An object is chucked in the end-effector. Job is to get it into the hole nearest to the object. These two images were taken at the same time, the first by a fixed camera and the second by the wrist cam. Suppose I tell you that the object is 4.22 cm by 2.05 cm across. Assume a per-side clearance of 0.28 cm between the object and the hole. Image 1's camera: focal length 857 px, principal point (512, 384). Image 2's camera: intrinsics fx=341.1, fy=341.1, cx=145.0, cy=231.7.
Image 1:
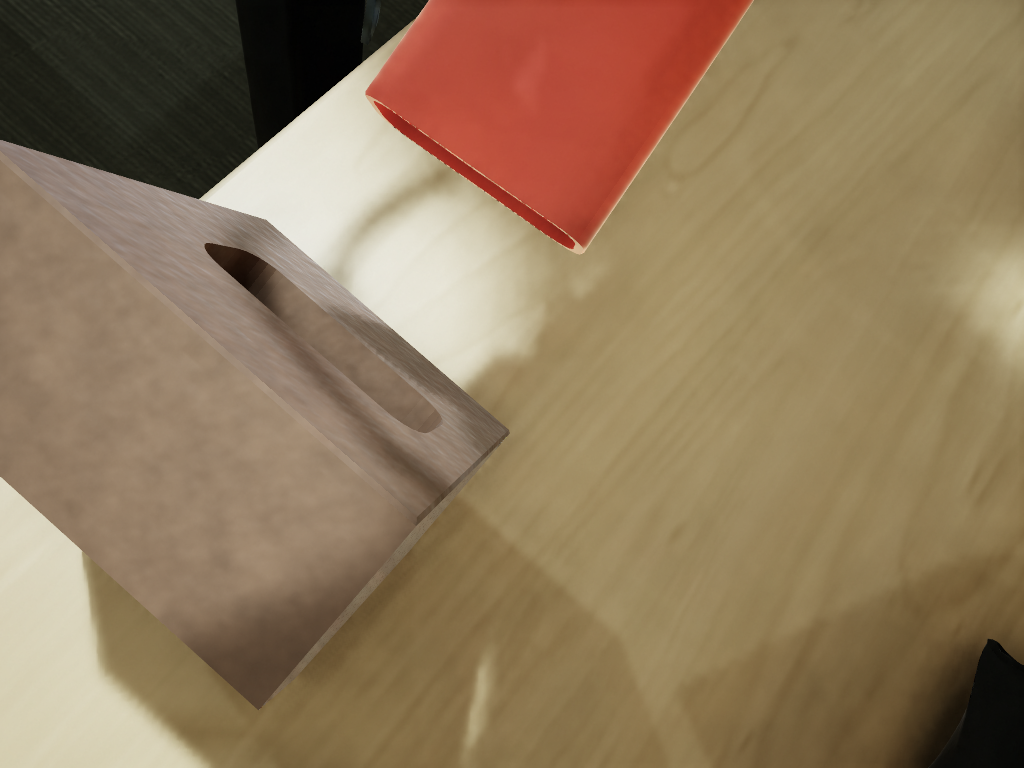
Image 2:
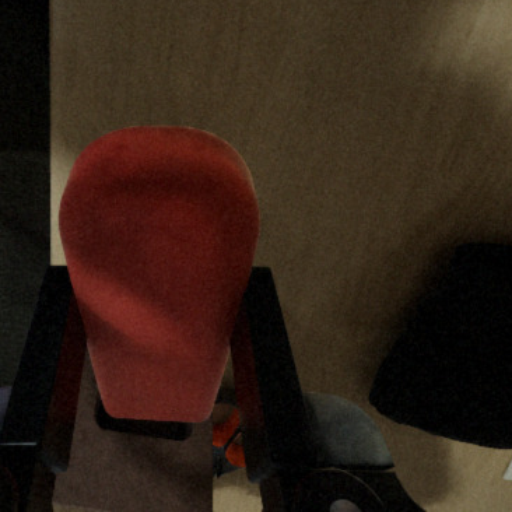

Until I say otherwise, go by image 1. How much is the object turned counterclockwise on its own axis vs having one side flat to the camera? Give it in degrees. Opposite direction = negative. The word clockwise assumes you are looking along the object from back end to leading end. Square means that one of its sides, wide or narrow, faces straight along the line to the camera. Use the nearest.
-9
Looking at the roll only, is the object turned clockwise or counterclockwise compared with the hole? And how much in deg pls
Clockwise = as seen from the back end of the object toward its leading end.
Counterclockwise, 4 degrees
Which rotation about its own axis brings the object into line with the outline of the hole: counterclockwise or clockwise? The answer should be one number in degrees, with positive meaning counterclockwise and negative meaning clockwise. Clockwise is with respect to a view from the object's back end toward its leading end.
-4
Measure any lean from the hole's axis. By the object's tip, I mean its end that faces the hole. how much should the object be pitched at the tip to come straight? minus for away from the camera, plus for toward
-6°
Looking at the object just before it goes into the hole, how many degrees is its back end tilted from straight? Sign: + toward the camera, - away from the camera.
-6°
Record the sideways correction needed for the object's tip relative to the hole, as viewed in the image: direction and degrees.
Left, 4°
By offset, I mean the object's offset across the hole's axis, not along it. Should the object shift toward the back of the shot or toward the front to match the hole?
Toward the back
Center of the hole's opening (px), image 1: (329, 336)
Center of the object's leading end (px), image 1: (475, 179)
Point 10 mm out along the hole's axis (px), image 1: (366, 291)
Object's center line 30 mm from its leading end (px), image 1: (582, 25)
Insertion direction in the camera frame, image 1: [-0.64, 0.75, 0.13]
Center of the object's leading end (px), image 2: (157, 392)
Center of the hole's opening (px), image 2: (145, 404)
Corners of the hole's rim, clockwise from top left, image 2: (101, 370), (194, 383), (193, 443), (90, 427)
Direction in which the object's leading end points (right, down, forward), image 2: [0.02, 0.69, 0.72]
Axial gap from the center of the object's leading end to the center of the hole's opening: 36.0 mm
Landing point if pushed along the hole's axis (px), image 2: (150, 410)
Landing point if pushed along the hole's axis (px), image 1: (338, 348)
